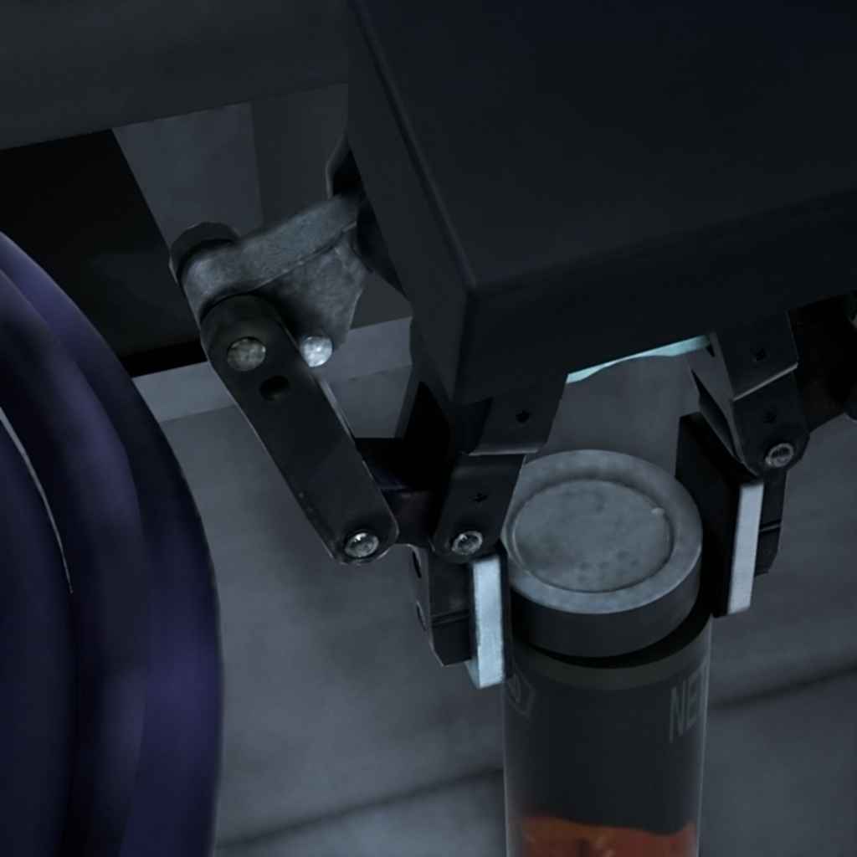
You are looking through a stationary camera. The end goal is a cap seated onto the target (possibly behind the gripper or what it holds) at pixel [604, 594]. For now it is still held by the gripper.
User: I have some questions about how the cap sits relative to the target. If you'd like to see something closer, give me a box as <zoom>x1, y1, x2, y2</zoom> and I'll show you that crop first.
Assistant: <zoom>390, 380, 770, 760</zoom>
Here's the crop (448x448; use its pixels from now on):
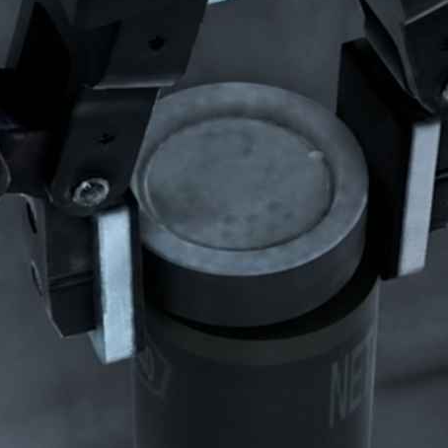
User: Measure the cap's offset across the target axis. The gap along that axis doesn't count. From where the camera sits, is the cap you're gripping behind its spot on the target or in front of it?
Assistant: In front
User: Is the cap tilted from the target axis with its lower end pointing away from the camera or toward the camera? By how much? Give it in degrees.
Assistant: away, 7°
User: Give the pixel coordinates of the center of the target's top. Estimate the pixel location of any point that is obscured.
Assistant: (253, 252)
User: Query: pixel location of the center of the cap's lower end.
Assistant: (236, 227)
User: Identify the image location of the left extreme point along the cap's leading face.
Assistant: (108, 224)
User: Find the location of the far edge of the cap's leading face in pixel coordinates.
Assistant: (238, 136)
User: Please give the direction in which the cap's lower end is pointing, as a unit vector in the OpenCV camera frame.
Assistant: [0.05, 0.72, 0.69]
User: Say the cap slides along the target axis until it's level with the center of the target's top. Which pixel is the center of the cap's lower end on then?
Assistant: (235, 254)
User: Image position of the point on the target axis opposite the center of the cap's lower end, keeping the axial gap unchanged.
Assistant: (254, 225)
